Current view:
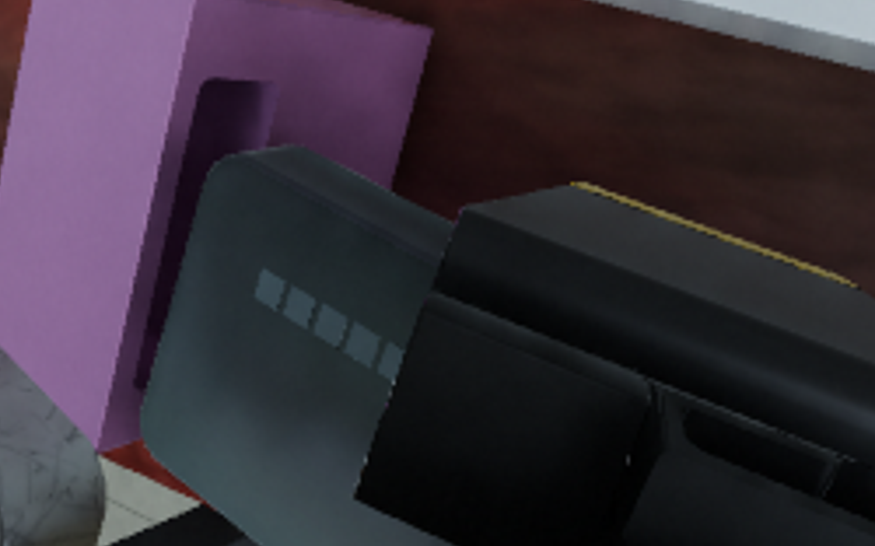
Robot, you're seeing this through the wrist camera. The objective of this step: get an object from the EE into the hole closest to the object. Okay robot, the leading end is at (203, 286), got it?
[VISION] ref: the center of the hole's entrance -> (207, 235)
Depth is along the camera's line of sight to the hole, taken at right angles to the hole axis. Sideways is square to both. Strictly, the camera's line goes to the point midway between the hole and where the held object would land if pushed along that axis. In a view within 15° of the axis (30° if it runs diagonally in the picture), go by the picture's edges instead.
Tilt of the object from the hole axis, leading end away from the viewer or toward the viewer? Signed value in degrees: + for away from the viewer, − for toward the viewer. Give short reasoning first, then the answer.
Leading end at (203, 286)
30 mm back along its center line: (314, 359)
If it were straight, that would be at (306, 351)
The difference has a component of 12.4 px away from the viewer
At about 2.71 px/mm, that's 12.4 / 2.71 = 4.6 mm
Its rear end leans asin(4.6 / 30) = 9° that way, so its leading end points toward the viewer
=> -9

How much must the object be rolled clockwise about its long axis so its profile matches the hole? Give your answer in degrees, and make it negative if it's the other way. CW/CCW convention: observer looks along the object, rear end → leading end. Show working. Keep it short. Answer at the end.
Across its leading end, its midline runs from (168, 408) to (241, 153)
Matched to the hole, that would run from (164, 410) to (246, 152)
So it's rolled about 3° anticlockwise
=> 3

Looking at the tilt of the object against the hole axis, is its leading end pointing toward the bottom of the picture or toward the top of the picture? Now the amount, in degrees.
1 degree up

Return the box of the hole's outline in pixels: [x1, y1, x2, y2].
[130, 77, 281, 393]

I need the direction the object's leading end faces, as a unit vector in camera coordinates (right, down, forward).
[-0.79, -0.39, 0.48]

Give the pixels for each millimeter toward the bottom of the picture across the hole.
4.6

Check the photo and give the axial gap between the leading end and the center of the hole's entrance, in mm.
7.2

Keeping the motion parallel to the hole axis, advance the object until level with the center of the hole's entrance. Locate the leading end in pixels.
(181, 273)
